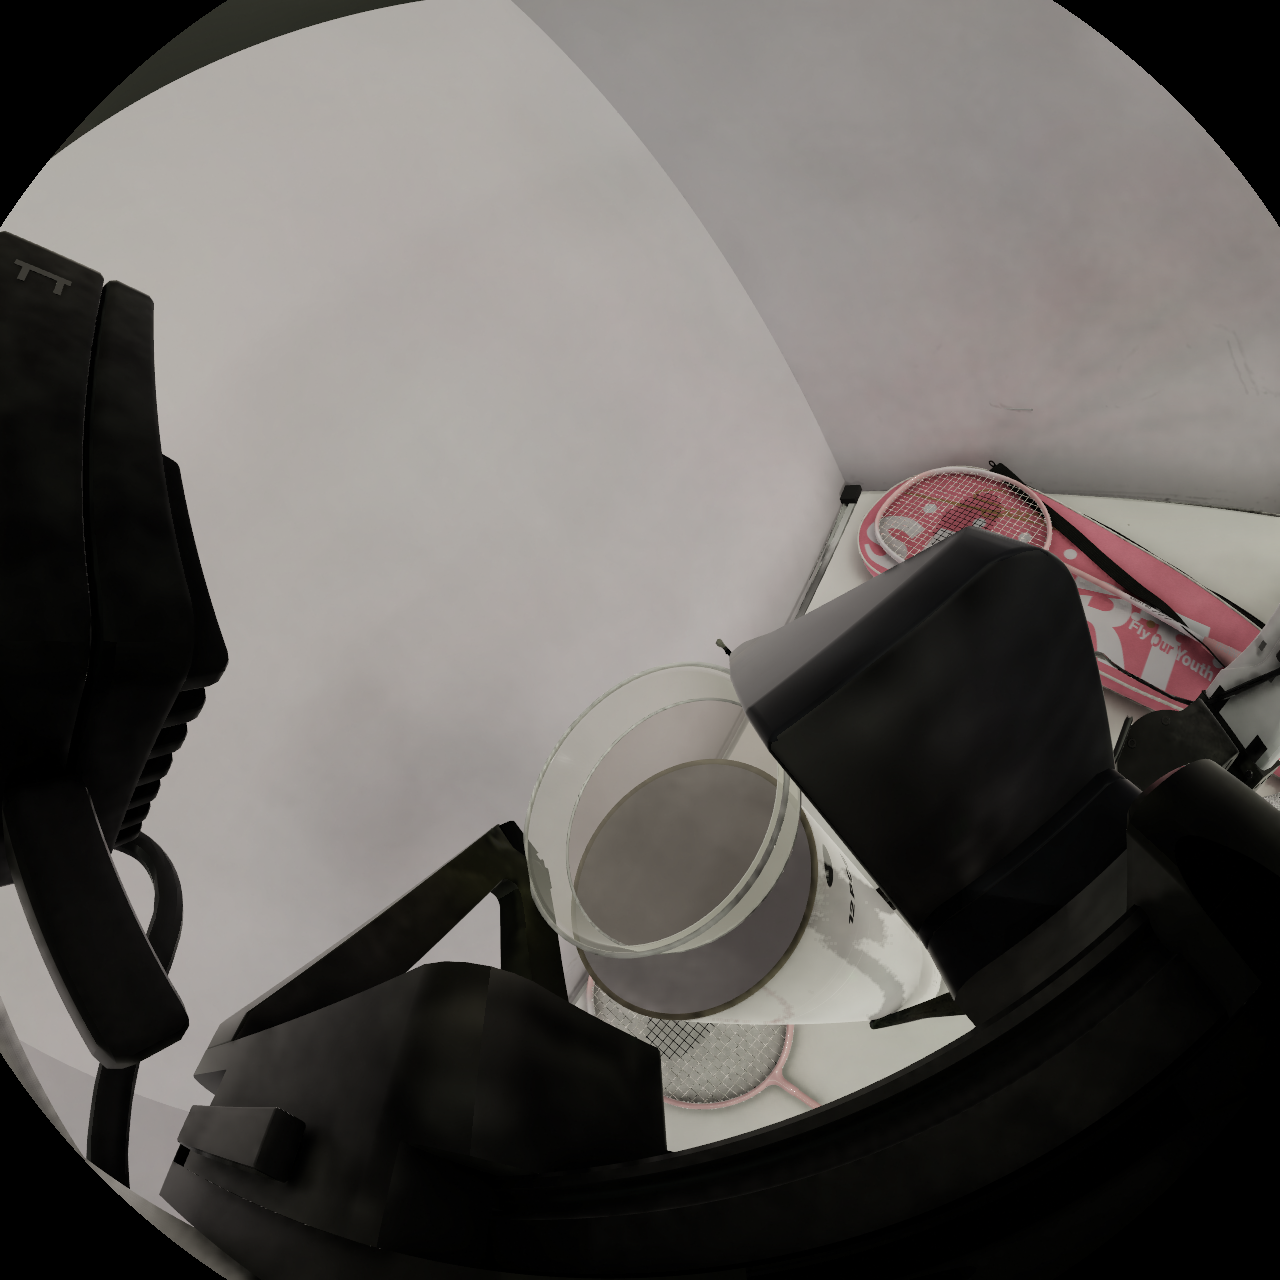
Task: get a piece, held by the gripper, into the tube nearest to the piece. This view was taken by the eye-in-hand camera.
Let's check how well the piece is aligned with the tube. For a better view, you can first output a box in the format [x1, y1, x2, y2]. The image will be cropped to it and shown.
[530, 550, 1070, 1090]
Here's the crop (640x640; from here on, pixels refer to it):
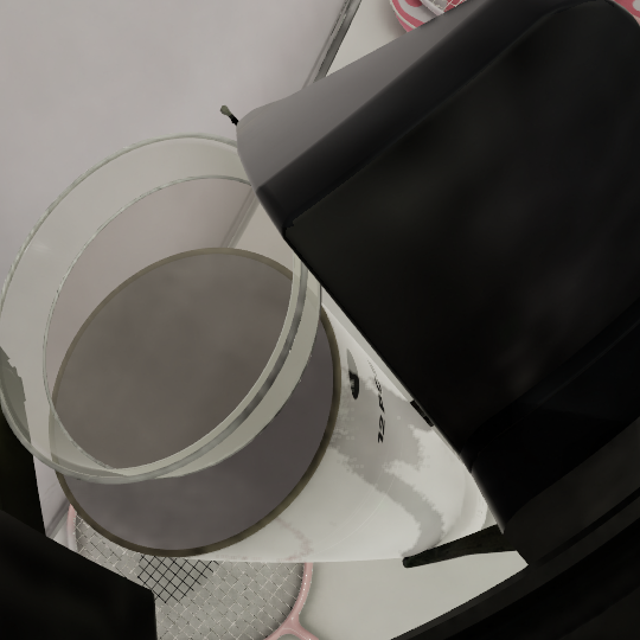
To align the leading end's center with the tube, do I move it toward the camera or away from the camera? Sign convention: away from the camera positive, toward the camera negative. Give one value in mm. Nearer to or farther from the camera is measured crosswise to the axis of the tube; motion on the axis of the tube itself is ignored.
-4.0
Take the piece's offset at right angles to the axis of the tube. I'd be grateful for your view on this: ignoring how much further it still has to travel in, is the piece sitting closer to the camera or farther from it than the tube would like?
farther
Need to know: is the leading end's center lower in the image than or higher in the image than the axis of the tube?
Higher
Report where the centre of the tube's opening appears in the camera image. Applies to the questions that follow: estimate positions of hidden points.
(177, 393)
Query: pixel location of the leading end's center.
(166, 317)
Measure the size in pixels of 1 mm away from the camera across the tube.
4.2
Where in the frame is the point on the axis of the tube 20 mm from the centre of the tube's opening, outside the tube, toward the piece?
(119, 362)
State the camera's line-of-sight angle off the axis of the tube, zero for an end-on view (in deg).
34
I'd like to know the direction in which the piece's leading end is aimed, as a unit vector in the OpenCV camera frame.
[0.58, 0.56, 0.59]
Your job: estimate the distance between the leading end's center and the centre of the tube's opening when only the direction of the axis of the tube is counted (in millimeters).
10.8
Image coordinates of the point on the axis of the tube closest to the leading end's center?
(147, 378)
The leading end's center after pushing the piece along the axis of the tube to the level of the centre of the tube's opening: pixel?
(194, 336)
